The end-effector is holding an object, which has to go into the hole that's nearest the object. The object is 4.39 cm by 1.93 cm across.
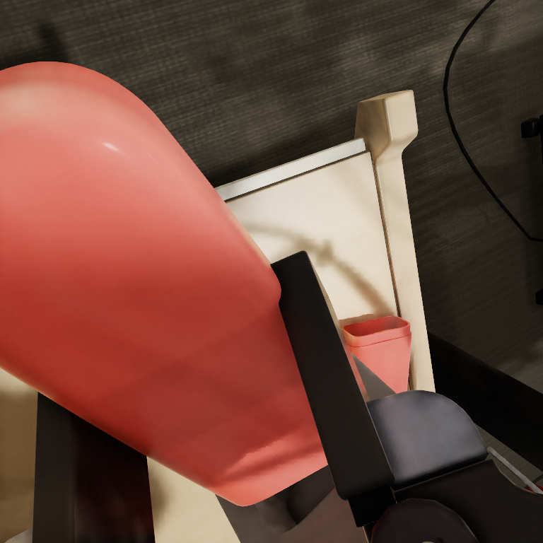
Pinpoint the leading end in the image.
(295, 442)

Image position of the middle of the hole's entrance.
(312, 459)

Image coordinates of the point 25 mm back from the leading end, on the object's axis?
(258, 409)

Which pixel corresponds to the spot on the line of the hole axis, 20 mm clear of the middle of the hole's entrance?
(286, 441)

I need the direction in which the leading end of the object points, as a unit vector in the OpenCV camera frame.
[0.38, 0.60, 0.70]

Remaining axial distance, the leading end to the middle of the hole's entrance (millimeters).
24 mm

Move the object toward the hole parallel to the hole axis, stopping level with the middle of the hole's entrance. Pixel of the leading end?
(325, 463)

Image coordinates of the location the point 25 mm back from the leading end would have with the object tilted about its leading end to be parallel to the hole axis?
(252, 413)

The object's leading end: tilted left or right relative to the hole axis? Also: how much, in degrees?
Left, 3.7 degrees

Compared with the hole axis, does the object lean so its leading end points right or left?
Left

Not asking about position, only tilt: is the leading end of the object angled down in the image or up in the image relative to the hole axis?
Down

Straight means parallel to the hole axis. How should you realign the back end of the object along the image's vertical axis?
Tilt it down

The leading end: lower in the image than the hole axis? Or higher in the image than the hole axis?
Lower

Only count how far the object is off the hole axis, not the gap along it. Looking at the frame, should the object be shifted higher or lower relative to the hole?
Higher

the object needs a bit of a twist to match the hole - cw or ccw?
ccw

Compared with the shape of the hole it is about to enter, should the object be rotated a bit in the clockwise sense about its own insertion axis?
No
